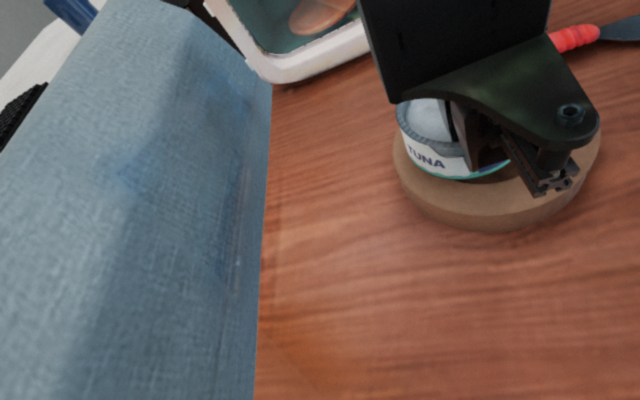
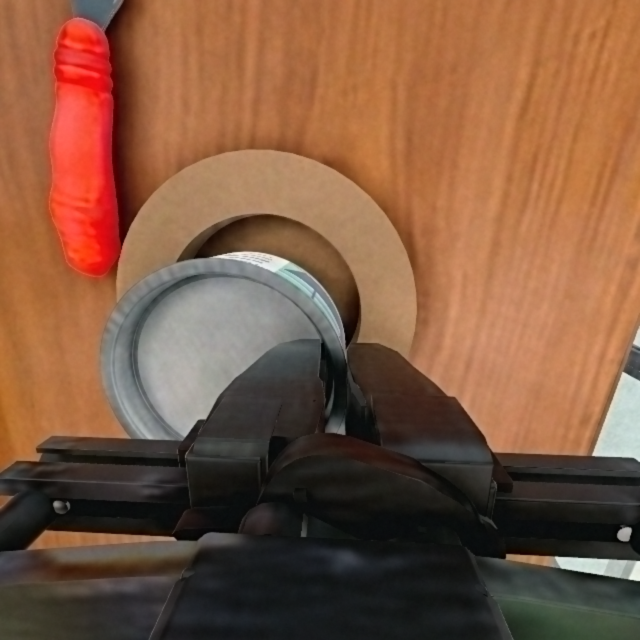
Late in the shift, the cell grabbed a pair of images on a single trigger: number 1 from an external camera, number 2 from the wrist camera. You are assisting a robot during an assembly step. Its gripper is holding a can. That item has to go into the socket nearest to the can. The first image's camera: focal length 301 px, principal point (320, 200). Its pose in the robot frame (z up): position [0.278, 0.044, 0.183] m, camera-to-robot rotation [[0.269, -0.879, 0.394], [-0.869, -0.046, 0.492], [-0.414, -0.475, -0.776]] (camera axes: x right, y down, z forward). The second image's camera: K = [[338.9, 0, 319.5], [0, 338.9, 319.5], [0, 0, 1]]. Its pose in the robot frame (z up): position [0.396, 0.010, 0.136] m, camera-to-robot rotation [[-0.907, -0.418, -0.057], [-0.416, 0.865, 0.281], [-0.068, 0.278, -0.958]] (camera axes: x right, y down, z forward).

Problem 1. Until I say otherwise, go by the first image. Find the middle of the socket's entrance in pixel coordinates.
(481, 134)

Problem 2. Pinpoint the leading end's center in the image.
(461, 134)

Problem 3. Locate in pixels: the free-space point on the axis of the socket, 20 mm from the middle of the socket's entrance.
(481, 110)

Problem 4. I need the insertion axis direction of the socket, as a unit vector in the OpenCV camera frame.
[0.41, 0.47, 0.78]

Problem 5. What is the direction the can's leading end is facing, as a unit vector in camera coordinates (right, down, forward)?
[0.41, 0.47, 0.78]

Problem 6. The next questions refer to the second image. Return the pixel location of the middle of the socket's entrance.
(262, 315)

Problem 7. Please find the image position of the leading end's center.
(252, 344)

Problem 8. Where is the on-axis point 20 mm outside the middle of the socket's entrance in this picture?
(246, 334)

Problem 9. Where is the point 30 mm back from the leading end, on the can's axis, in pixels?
(224, 383)

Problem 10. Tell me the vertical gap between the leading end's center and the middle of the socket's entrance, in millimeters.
1.9 mm

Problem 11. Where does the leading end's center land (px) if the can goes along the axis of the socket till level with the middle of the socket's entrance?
(254, 342)

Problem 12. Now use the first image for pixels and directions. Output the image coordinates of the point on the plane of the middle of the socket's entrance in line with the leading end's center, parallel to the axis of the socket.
(461, 136)

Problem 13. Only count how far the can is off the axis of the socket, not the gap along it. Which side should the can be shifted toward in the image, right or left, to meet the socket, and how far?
Right, 10.7 mm

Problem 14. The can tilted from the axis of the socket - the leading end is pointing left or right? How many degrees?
left, 0.2°
